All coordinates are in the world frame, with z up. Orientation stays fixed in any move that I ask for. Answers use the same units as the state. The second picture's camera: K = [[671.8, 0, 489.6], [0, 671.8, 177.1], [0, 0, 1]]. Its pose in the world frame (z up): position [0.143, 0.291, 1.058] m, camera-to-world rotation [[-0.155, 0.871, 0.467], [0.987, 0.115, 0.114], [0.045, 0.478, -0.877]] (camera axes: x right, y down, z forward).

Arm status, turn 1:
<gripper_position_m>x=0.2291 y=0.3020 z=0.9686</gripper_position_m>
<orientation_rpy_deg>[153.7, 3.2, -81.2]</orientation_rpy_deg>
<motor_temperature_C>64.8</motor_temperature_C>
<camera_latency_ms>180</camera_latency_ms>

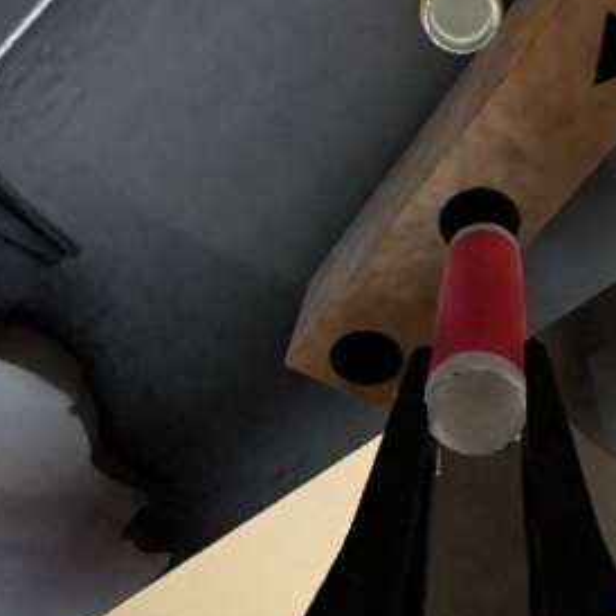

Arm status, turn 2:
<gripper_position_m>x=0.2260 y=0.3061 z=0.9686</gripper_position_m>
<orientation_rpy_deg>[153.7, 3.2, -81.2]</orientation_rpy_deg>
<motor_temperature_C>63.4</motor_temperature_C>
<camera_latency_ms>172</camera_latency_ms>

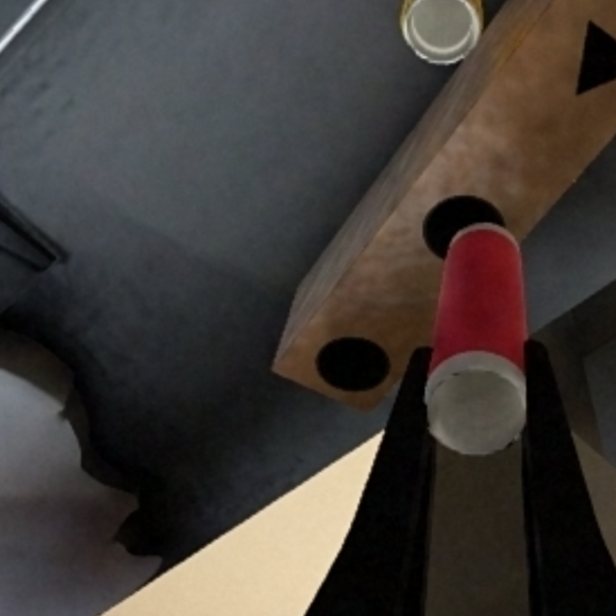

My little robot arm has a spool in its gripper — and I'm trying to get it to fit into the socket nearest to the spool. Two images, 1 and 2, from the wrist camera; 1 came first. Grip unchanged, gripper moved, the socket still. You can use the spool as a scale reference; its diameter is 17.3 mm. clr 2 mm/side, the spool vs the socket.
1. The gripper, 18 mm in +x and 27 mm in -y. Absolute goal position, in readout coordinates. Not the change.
x=0.2440 y=0.2791 z=0.9686
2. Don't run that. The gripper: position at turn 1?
x=0.2291 y=0.3020 z=0.9686
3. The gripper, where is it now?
x=0.2260 y=0.3061 z=0.9686
